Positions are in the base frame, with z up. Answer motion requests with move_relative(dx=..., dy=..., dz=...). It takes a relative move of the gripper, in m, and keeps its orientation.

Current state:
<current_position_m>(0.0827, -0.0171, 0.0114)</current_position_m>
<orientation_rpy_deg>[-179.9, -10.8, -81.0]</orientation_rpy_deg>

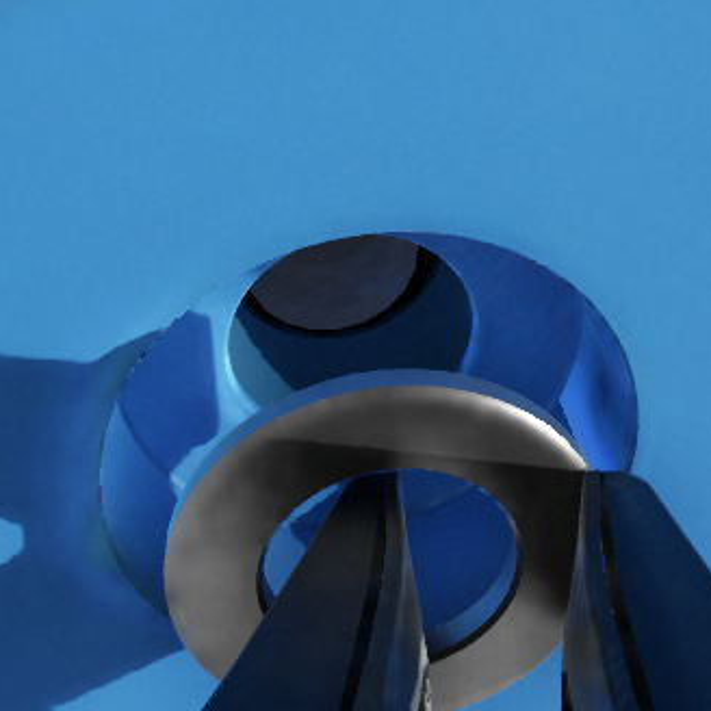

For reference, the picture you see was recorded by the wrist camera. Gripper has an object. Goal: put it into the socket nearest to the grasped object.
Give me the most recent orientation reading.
[-179.9, -10.8, -81.0]

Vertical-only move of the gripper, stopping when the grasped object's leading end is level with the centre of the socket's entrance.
move_relative(dx=0.0000, dy=0.0000, dz=-0.0083)
